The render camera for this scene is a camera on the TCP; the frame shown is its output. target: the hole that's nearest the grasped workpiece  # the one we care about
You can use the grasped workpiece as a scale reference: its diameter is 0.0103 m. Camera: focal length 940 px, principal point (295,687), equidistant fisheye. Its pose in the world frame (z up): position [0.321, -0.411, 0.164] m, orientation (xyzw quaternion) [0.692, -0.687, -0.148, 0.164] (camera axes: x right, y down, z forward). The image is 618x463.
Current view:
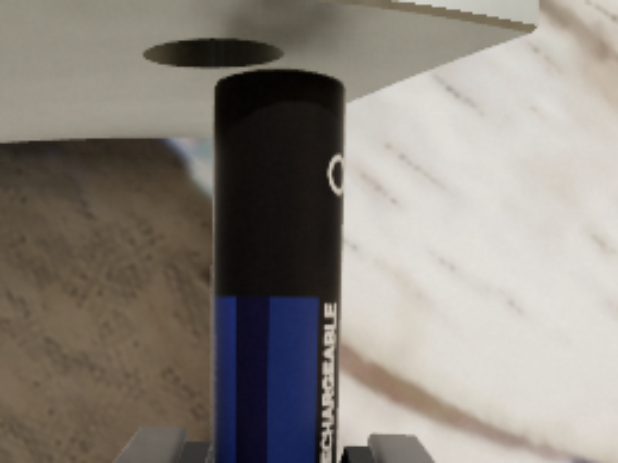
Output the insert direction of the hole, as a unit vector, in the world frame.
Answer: [1.00, 0.00, 0.00]

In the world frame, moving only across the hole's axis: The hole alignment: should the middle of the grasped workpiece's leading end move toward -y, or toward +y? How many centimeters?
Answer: 0.55 cm +y

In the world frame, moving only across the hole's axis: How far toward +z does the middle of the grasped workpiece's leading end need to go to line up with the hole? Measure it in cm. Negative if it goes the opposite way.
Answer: -0.28

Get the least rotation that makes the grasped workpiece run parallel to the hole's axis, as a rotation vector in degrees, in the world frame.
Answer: [0, -1, 0]

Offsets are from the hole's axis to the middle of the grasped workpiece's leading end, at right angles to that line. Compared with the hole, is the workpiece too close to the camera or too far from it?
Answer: Too close

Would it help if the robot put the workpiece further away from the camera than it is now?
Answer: Yes

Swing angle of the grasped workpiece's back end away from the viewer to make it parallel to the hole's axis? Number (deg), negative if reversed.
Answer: 1

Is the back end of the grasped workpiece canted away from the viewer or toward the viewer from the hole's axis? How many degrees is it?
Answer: 1° toward

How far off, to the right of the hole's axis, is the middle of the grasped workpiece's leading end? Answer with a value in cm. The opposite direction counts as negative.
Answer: 0.54

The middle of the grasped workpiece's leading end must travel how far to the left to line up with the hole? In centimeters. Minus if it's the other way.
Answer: 0.54

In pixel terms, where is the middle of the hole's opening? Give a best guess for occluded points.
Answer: (213,54)

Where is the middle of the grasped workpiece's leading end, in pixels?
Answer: (280,78)

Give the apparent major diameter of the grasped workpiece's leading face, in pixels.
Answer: 132

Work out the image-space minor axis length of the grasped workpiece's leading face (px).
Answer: 26

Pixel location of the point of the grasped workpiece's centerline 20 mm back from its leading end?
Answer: (276,319)

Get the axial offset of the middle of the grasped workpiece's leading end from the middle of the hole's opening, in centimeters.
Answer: 0.27

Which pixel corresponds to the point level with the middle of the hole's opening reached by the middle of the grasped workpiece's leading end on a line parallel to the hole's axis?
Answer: (280,46)

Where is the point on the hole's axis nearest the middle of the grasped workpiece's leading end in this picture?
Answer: (212,85)
